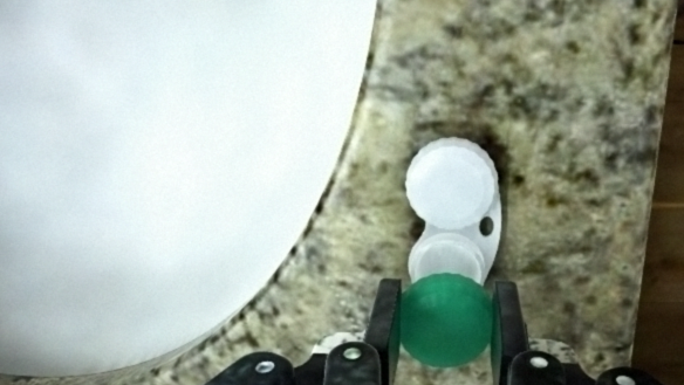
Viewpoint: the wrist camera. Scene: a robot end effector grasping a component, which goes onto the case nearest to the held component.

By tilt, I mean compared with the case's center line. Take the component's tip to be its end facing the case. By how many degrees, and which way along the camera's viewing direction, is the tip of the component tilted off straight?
6° toward the camera
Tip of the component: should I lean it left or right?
Right.
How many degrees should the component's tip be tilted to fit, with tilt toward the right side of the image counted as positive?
5°
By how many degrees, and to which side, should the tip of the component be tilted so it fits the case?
5° to the right
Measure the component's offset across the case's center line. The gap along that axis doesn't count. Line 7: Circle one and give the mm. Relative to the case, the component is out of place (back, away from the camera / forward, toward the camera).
Back, away from the camera, 4.1 mm
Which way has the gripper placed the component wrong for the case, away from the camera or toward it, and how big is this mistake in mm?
Away from the camera, 4.1 mm.
